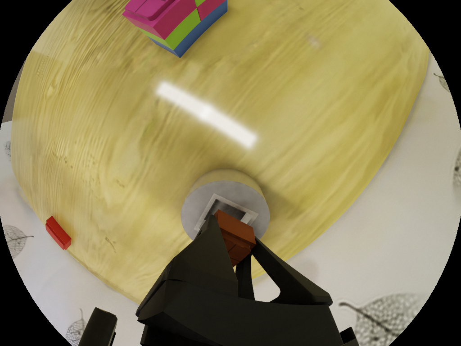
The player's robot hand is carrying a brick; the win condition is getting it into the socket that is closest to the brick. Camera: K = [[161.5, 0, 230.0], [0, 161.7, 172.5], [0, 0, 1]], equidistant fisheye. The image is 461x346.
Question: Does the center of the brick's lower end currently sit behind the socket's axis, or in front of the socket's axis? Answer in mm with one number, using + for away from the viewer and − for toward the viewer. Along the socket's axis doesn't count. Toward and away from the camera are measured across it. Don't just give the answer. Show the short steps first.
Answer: Leading end at (224, 232), socket at (225, 222)
Gap along the axis ≈ 7.0 mm
Pushed straight in, it lands at (224, 226)
Its miss has a component of 4.2 px away from the viewer
Scale that way ≈ 0.96 px/mm
Offset = 4.2 / 0.96 = 4.4 mm
=> +4.4
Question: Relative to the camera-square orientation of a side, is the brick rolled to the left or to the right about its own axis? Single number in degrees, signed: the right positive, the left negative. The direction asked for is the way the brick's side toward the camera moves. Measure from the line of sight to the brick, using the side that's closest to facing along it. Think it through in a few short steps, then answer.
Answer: Across its leading end, its midline runs from (207, 223) to (240, 240)
Square to the camera, that would run from (204, 231) to (244, 232)
So it's rolled about 33° to the right
=> +33
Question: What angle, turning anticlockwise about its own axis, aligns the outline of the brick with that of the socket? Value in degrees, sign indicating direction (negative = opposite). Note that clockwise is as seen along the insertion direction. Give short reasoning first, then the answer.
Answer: Across its leading end, its midline runs from (207, 223) to (240, 240)
Matched to the socket, that would run from (206, 224) to (242, 238)
So it's rolled about 6° clockwise
=> +6
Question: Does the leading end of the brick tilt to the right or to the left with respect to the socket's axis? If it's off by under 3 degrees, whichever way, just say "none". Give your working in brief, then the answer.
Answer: Leading end at (224, 232)
10 mm back along its center line: (224, 241)
If it were straight, that would be at (224, 240)
The difference has a component of 0.2 px to the right
At about 1.37 px/mm, that's 0.2 / 1.37 = 0.1 mm
Its rear end leans asin(0.1 / 10) = 1° that way, so its leading end points to the left
=> none
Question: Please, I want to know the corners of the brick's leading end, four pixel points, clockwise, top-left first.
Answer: (218, 209), (253, 227), (229, 250), (197, 235)
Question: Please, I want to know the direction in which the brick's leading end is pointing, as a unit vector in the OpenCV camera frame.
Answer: [-0.03, -0.34, 0.94]
